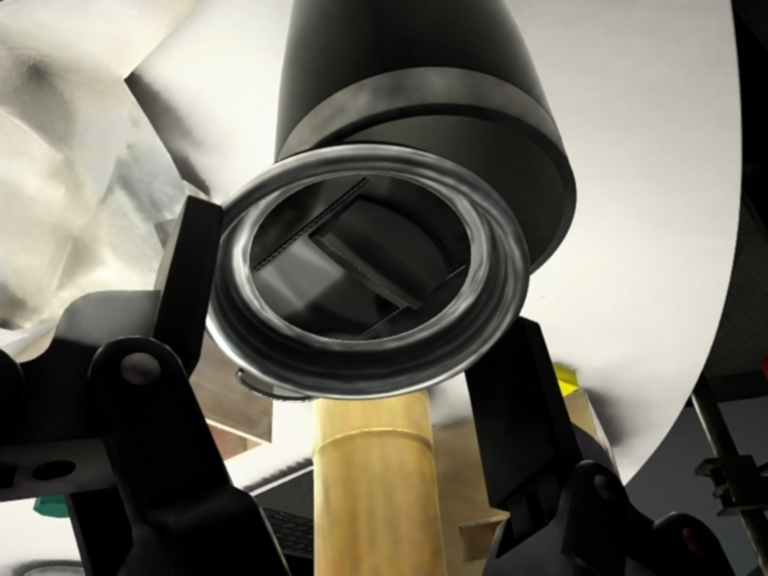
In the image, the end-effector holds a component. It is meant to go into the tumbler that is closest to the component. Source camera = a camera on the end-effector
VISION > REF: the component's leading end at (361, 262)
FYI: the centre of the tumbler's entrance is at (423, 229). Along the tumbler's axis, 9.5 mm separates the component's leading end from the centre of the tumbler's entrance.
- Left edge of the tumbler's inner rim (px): (285, 243)
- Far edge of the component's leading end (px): (375, 355)
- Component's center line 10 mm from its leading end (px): (363, 293)
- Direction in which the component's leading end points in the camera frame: [-0.07, -0.69, 0.72]
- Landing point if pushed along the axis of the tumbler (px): (359, 231)

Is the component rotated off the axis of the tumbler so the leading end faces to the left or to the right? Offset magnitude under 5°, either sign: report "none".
none

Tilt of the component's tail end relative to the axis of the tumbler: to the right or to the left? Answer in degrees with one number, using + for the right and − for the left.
+1

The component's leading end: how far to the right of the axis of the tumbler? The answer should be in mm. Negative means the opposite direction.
-15.1

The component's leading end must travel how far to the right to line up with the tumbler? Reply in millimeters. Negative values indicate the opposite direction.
+15.1

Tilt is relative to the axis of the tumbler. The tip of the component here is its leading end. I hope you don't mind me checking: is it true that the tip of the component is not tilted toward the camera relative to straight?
Yes

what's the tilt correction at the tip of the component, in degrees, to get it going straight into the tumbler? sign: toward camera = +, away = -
+9°

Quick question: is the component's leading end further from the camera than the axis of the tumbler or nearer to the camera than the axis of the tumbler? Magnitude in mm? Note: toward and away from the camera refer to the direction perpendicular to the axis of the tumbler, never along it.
Nearer, 1.5 mm
